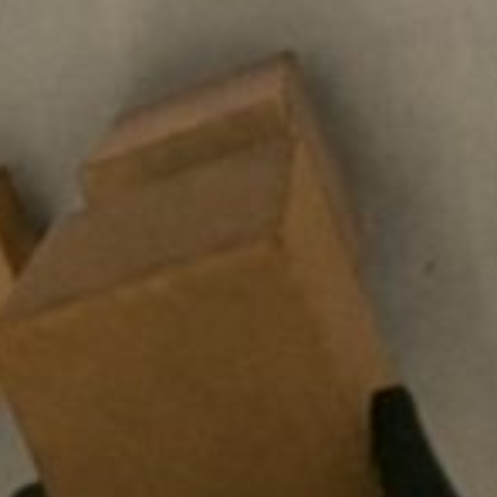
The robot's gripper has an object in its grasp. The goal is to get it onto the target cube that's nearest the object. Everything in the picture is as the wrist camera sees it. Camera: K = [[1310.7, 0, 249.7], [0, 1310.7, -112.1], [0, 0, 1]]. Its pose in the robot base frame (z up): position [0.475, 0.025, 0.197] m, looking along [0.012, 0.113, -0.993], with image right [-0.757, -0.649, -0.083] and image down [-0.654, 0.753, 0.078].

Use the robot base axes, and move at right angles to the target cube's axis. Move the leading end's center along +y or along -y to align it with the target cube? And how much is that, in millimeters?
+y, 3.2 mm
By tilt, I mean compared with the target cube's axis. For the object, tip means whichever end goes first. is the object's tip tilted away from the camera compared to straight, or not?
no
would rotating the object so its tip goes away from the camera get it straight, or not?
yes
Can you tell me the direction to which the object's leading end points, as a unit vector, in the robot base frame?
[0.02, -0.03, -1.00]
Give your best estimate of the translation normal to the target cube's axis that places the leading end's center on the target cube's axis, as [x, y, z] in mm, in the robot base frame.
[1.4, 3.2, 0.0]
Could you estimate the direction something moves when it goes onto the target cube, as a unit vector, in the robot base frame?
[0.00, 0.00, -1.00]
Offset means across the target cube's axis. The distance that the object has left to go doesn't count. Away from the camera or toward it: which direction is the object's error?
Toward the camera.
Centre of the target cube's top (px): [218, 236]
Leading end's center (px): [223, 294]
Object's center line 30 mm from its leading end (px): [187, 433]
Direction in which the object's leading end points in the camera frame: [0.09, -0.11, 0.99]
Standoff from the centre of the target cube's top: 23.2 mm
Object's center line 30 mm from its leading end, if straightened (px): [188, 422]
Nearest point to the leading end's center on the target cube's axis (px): [196, 306]
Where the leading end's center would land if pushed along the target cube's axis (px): [241, 225]
